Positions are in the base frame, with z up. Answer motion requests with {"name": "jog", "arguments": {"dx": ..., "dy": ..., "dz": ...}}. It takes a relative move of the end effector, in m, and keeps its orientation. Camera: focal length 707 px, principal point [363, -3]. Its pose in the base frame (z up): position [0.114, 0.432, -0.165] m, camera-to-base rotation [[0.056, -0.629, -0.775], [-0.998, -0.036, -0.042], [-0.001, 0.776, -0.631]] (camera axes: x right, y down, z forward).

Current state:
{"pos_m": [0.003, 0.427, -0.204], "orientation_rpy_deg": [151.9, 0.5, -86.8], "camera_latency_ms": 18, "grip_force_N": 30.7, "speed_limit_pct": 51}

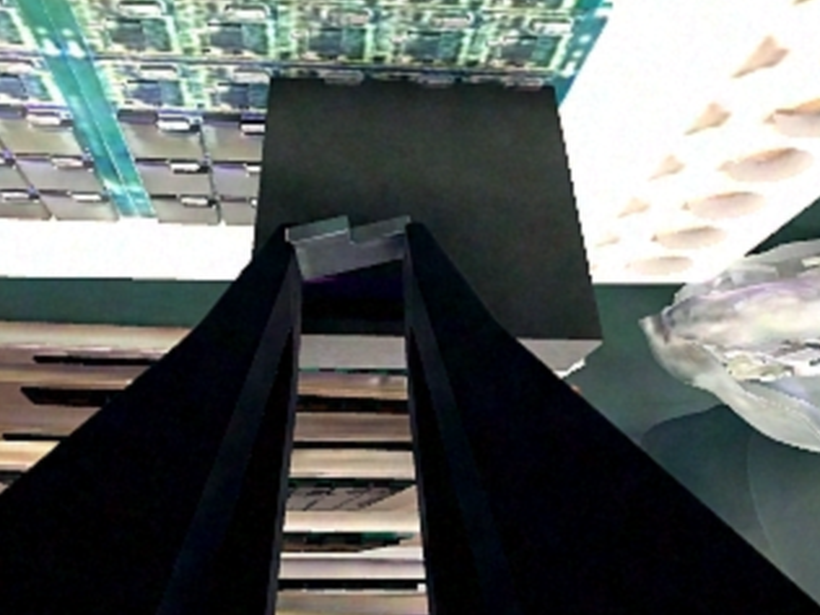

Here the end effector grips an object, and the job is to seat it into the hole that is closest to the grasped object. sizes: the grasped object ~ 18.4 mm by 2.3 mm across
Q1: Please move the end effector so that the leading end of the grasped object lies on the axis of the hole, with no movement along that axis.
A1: {"name": "jog", "arguments": {"dx": 0.000, "dy": -0.002, "dz": 0.002}}
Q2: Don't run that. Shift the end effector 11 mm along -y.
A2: {"name": "jog", "arguments": {"dx": 0.000, "dy": -0.011, "dz": 0.000}}
